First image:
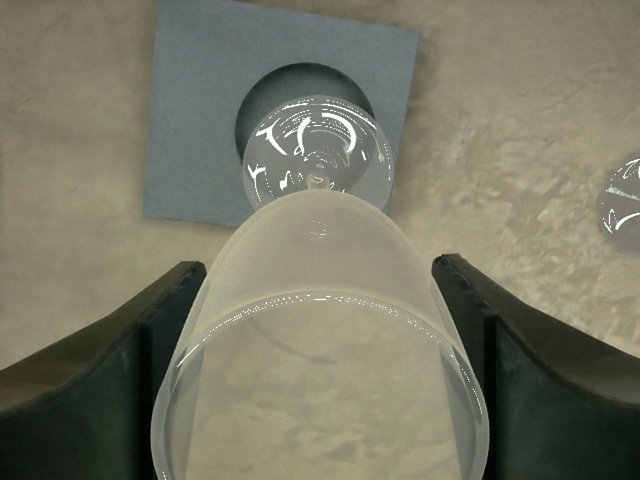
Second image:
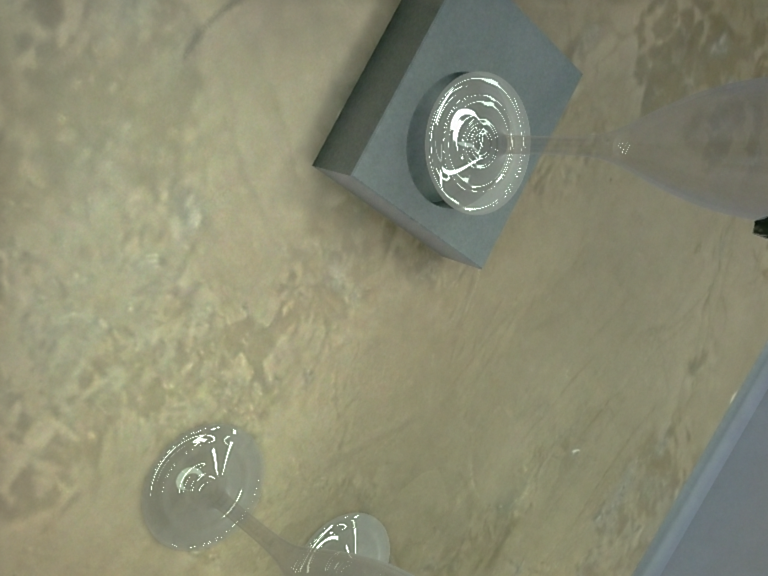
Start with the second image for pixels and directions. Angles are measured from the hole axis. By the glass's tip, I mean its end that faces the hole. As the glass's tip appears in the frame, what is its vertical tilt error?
Tip tilted down
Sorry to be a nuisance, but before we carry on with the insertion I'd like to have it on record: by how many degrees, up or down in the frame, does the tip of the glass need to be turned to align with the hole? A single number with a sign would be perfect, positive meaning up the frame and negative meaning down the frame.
+7°
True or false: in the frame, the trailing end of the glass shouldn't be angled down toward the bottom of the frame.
False
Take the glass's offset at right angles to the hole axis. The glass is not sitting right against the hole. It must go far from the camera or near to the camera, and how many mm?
Far from the camera, by 13.2 mm.
